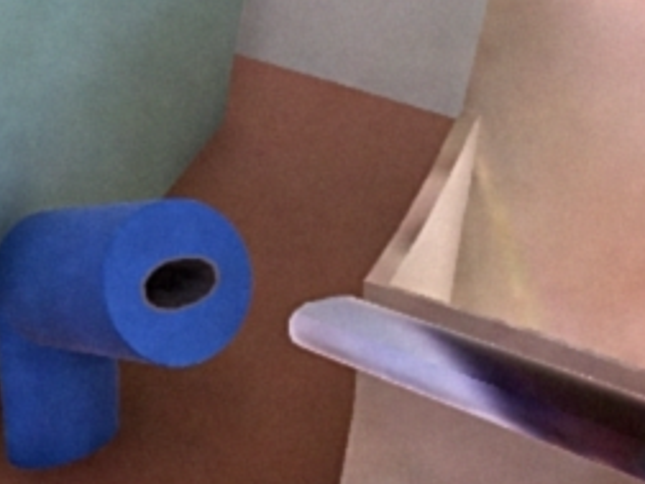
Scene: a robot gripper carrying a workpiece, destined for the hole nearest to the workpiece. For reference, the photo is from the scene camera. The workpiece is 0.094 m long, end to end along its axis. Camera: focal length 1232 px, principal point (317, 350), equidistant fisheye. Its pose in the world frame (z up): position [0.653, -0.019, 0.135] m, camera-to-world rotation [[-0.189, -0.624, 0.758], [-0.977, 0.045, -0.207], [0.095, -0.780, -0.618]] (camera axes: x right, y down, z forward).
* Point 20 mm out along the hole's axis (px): (268, 286)
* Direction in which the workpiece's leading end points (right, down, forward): [-0.68, -0.25, 0.69]

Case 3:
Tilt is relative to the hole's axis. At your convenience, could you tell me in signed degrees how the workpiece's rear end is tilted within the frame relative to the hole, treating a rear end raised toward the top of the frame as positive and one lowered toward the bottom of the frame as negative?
-10°
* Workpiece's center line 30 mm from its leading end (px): (566, 402)
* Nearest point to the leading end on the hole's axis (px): (341, 290)

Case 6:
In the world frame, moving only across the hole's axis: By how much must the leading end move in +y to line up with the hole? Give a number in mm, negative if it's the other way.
-3.1

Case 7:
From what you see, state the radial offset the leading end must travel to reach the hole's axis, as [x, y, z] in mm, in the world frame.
[2.3, -3.1, 1.3]
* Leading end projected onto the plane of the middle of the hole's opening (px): (156, 304)

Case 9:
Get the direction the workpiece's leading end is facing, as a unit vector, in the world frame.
[0.81, 0.51, -0.30]

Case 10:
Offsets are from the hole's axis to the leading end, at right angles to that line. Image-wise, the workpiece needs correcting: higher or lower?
Higher
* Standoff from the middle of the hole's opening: 33.4 mm
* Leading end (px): (312, 316)

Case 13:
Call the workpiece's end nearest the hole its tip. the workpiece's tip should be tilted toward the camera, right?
no

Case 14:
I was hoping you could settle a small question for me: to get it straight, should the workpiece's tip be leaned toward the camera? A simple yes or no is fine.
No

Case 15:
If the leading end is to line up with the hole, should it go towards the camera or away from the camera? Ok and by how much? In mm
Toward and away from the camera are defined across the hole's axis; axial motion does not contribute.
Away, 3.1 mm
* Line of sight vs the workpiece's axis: 46°
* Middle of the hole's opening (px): (180, 282)

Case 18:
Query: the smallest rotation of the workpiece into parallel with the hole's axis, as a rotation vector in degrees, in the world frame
[-9, 11, -5]
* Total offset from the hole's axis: 4.1 mm
